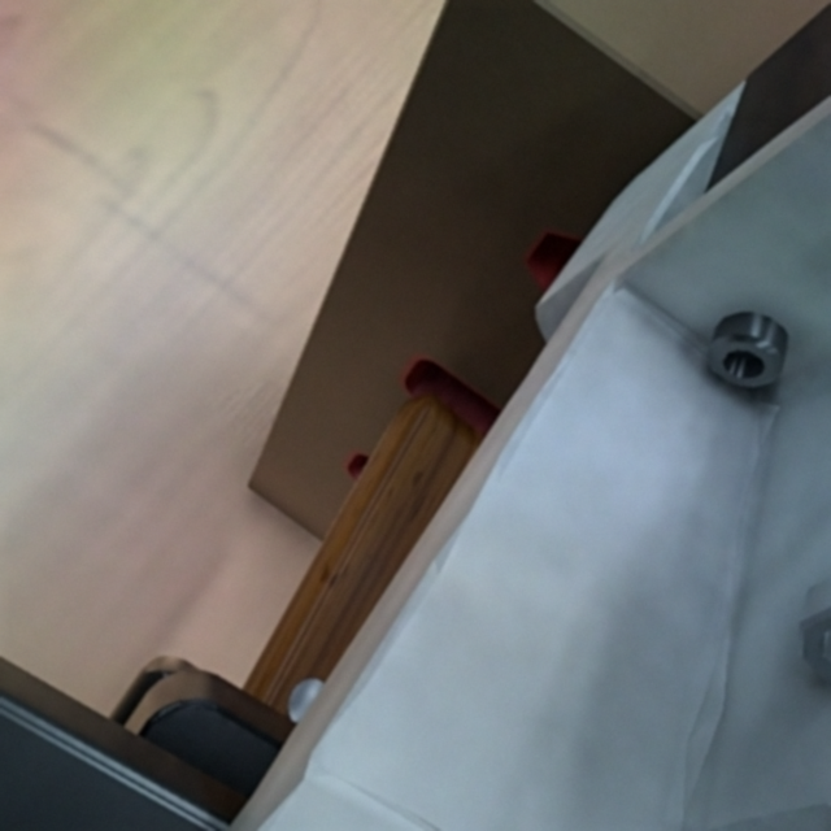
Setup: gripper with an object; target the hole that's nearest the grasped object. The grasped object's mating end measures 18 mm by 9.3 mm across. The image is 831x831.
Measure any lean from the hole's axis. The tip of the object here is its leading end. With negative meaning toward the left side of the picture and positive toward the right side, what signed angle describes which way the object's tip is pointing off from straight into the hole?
-6°
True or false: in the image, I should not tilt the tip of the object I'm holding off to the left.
True
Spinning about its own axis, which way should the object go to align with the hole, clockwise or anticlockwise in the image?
It should go anticlockwise.
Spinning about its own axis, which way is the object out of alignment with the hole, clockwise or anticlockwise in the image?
It's out clockwise.
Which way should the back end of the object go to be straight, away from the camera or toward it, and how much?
Toward the camera, 7 degrees.
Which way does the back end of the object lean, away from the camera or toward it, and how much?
Away from the camera, 7 degrees.
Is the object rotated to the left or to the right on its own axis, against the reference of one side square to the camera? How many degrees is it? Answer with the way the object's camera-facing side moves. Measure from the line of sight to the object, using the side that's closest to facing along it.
Right, 29 degrees
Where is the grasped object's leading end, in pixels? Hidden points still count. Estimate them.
(455,414)
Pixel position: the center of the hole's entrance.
(461,408)
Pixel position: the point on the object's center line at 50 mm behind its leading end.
(314,666)
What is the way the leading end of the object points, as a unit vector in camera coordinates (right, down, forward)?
[0.46, -0.80, 0.38]
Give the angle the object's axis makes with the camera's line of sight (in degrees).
67 degrees
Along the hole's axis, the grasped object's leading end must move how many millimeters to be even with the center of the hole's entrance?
2 mm
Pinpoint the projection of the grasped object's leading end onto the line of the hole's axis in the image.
(455,416)
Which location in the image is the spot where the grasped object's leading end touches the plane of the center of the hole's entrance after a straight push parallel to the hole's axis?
(460,406)
